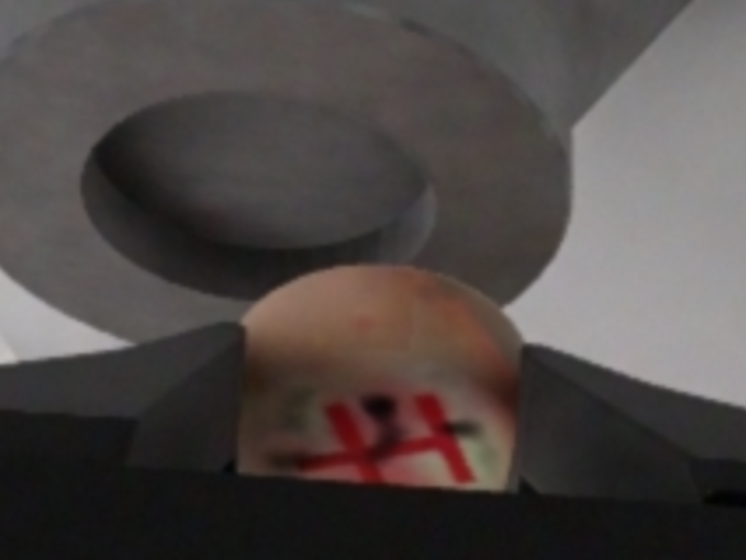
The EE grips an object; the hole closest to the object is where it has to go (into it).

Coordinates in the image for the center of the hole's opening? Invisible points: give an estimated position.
(259, 203)
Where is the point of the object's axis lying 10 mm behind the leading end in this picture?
(376, 448)
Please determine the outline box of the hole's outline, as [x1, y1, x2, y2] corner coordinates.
[81, 90, 435, 302]
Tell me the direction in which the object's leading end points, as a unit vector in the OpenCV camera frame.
[0.01, -0.77, 0.63]
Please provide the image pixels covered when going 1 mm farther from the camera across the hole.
6.8
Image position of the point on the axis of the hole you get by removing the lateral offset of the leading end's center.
(249, 313)
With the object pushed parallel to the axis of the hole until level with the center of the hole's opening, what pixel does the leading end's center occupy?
(385, 248)
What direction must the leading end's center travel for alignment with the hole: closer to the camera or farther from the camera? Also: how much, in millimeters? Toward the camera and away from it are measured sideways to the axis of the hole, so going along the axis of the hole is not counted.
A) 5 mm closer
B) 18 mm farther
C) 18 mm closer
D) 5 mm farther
A
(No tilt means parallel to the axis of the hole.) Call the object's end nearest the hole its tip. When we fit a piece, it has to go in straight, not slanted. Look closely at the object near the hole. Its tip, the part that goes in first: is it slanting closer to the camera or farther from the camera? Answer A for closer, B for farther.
B
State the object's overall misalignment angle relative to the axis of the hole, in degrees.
7 degrees
